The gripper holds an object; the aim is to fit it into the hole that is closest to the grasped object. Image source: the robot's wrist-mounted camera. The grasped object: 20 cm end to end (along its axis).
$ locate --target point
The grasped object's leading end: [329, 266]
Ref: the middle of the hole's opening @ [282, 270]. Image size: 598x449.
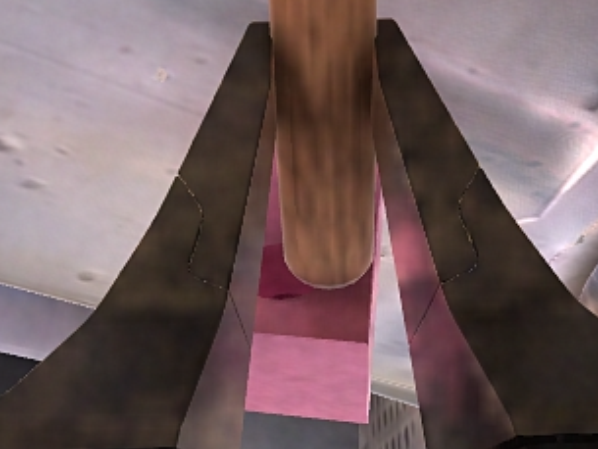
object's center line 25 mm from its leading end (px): [327, 205]
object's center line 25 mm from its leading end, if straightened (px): [325, 198]

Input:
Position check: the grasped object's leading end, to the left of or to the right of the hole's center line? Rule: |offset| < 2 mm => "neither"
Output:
right
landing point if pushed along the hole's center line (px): [329, 272]

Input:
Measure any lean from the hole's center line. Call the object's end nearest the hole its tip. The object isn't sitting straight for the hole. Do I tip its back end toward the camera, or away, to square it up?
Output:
Away

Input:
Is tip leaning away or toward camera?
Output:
away
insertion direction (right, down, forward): [0.04, 0.77, 0.64]
